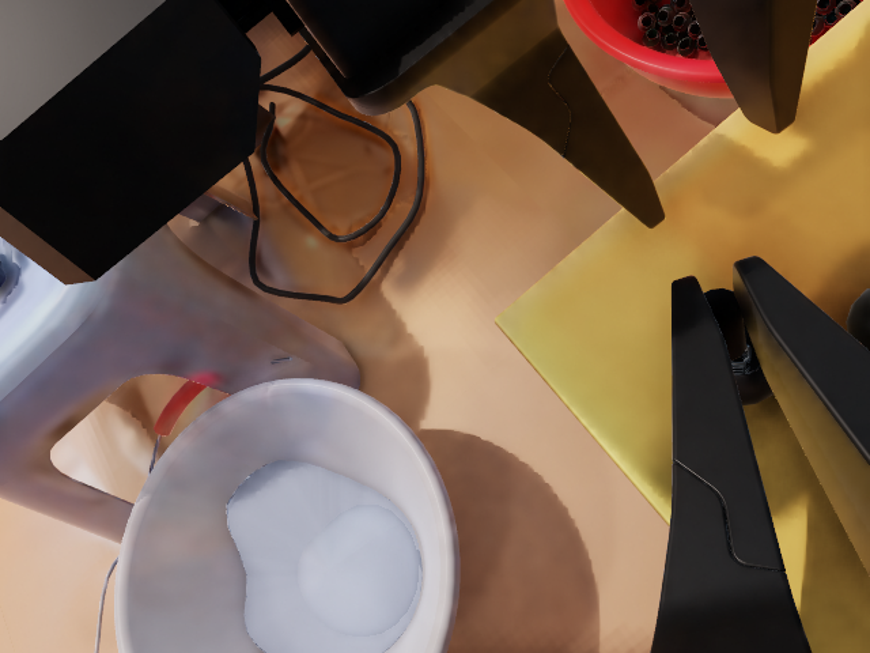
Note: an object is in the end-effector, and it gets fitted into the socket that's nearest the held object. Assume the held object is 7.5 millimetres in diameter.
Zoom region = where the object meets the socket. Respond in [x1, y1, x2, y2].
[650, 270, 790, 410]
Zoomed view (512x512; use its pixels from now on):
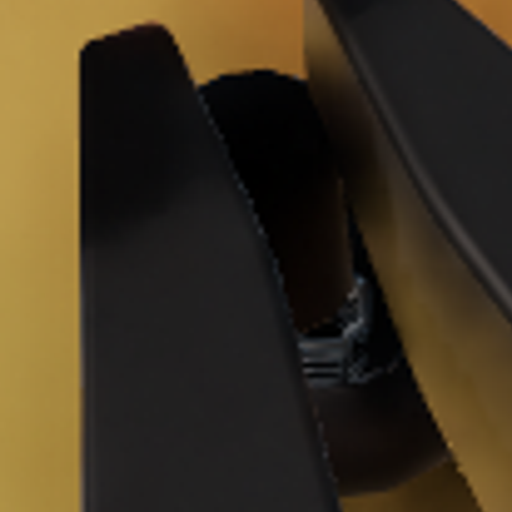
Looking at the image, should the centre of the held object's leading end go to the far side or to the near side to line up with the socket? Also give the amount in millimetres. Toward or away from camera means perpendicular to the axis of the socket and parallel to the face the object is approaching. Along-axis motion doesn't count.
0.6 mm to the far side
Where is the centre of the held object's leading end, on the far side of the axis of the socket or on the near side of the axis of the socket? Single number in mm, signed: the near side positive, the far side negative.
0.6
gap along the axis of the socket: 4.5 mm
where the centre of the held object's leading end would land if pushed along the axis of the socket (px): x=274, y=309
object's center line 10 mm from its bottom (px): x=253, y=157
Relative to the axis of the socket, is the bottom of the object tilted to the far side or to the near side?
near side
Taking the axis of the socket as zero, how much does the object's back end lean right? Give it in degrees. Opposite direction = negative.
-4
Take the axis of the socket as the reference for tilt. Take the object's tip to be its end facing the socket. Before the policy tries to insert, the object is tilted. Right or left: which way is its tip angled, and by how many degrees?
Right, 4 degrees
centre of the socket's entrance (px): x=324, y=298
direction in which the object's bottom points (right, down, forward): [0.36, 0.64, 0.68]
